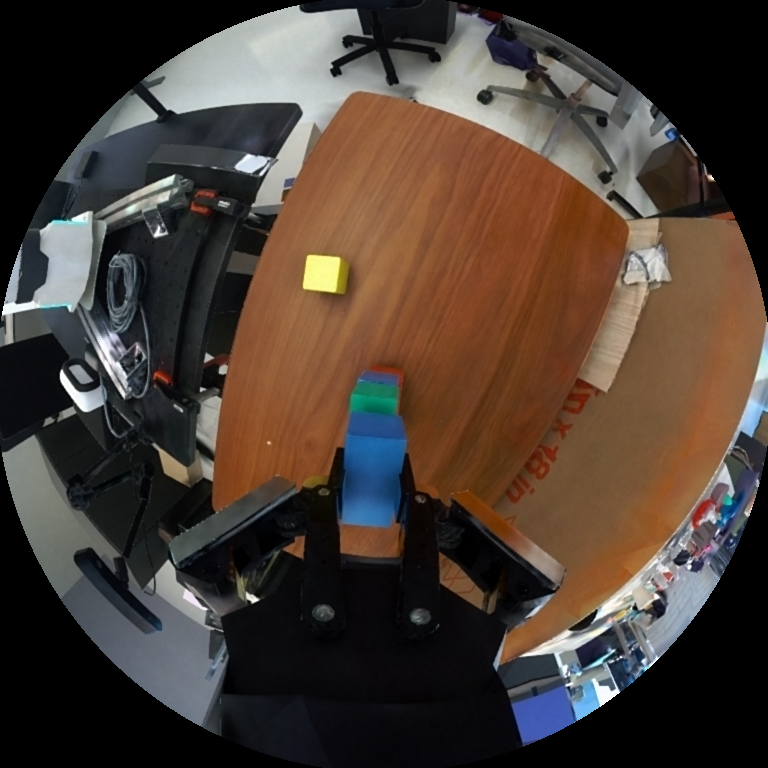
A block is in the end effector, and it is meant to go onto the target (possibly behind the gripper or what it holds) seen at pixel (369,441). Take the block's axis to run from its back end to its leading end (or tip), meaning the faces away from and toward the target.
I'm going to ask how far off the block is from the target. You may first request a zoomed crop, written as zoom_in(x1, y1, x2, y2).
zoom_in(290, 340, 470, 520)
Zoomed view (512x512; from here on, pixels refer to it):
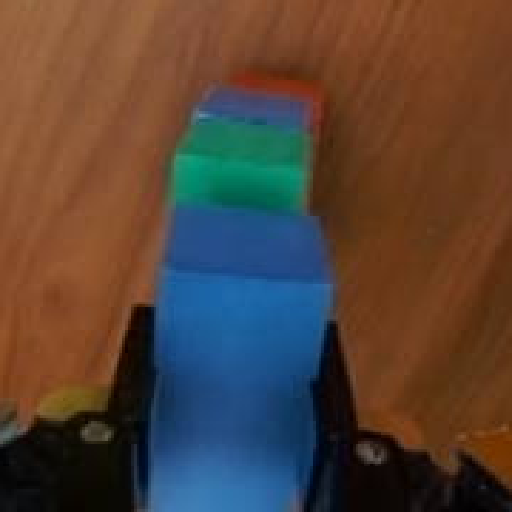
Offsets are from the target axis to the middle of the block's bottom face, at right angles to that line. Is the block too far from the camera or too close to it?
Too far from the camera, by 6 mm.
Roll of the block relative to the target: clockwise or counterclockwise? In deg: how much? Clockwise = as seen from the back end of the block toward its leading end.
1° clockwise
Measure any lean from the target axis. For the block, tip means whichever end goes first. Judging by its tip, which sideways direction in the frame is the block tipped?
Left
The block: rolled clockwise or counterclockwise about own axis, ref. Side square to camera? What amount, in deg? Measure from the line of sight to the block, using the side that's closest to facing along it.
4° clockwise
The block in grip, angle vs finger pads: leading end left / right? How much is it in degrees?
0°
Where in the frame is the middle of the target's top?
[226, 288]
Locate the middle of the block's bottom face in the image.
[230, 334]
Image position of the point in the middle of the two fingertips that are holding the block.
[230, 352]
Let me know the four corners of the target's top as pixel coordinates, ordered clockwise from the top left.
[170, 151], [308, 169], [276, 404], [157, 386]
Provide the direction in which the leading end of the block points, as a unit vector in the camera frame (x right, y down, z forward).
[-0.02, -0.30, 0.95]
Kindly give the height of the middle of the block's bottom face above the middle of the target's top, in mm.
9
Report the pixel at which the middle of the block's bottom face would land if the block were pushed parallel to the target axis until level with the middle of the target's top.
[236, 314]
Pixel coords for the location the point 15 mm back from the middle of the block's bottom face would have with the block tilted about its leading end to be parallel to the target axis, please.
[219, 373]
